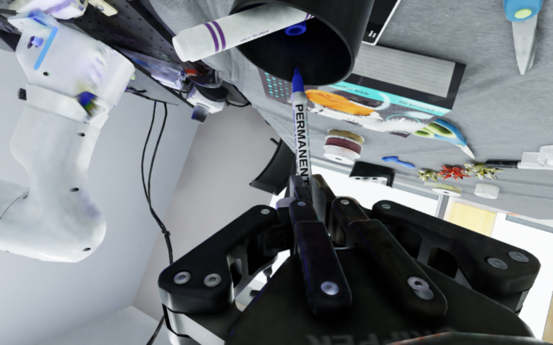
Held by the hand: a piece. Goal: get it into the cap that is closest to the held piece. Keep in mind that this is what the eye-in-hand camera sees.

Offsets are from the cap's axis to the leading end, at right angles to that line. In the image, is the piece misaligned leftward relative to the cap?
Yes
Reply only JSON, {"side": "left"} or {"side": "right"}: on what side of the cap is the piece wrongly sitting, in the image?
{"side": "left"}
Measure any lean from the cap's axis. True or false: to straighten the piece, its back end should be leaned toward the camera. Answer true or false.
false
